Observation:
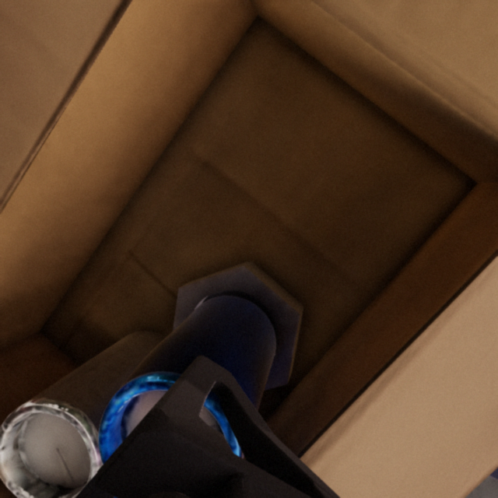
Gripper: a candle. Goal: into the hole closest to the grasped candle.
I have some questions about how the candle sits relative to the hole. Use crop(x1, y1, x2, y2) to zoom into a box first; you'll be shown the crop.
crop(150, 270, 300, 420)
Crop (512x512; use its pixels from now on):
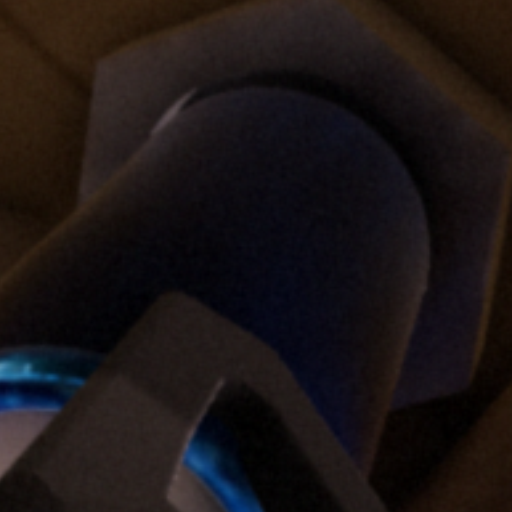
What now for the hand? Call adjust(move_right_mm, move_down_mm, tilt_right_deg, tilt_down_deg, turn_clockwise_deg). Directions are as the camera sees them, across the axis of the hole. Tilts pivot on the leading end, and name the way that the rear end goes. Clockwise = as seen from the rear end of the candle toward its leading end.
adjust(-1.2, 0.3, -3, -2, 0)
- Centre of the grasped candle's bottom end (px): (274, 236)
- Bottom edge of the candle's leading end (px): (276, 383)
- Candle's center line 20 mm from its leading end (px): (247, 282)
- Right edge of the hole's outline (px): (436, 235)
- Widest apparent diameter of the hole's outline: 319 px
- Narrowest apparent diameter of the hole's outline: 293 px
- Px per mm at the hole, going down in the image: 5.8
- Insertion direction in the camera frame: [0.22, -0.13, 0.97]
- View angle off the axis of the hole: 23°
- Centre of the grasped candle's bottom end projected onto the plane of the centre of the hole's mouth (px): (285, 222)
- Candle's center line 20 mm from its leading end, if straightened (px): (240, 276)
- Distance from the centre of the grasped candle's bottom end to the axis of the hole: 1 mm
